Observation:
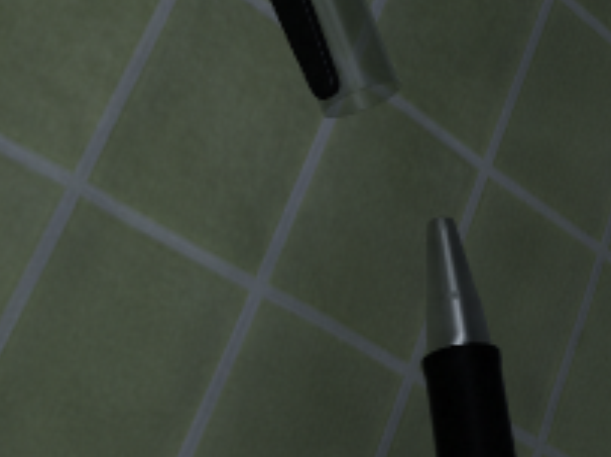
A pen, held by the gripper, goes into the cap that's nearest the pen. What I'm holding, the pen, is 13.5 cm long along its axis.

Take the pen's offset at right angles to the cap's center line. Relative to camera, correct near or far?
Far
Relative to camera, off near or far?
Near
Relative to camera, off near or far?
Near
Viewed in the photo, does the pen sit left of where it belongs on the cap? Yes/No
No
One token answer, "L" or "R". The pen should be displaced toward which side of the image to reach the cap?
L
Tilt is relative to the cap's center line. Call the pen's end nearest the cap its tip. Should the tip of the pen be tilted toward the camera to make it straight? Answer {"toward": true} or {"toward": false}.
{"toward": true}
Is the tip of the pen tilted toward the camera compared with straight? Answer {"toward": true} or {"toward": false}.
{"toward": false}
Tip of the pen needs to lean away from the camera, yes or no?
No
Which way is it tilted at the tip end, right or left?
right
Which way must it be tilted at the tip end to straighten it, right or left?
left
